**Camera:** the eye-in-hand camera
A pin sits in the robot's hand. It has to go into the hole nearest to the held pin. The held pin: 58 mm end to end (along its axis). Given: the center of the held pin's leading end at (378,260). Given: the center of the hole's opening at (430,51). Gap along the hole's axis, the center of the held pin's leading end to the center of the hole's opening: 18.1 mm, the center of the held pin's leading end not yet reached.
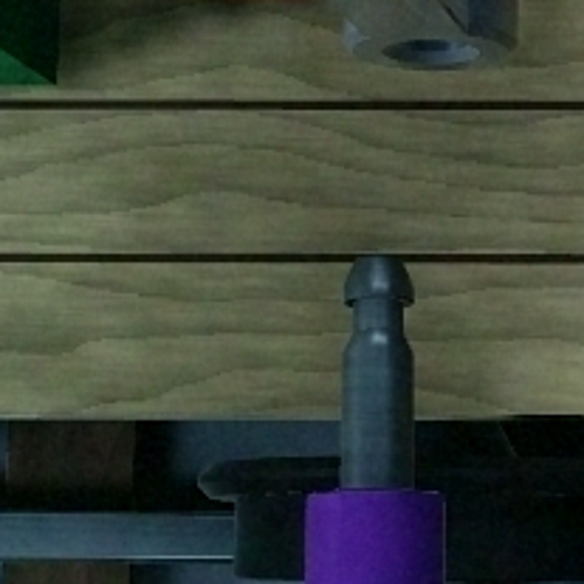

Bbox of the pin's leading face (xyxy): [347, 253, 409, 267]
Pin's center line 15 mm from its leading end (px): (377,438)
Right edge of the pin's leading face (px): (410,260)
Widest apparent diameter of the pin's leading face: 62 px
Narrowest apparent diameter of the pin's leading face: 14 px
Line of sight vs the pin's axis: 77 degrees
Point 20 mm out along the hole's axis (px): (427,283)
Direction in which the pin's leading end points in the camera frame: [-0.01, -0.97, 0.24]
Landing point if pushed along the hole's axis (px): (381,49)
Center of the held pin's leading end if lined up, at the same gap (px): (428,261)
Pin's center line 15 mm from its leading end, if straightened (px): (376,439)
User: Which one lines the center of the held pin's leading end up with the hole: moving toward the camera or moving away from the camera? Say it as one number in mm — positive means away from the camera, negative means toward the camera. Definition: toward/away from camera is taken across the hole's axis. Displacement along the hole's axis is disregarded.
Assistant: 0.3
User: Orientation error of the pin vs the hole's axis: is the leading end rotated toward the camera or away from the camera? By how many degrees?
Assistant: 5 degrees away
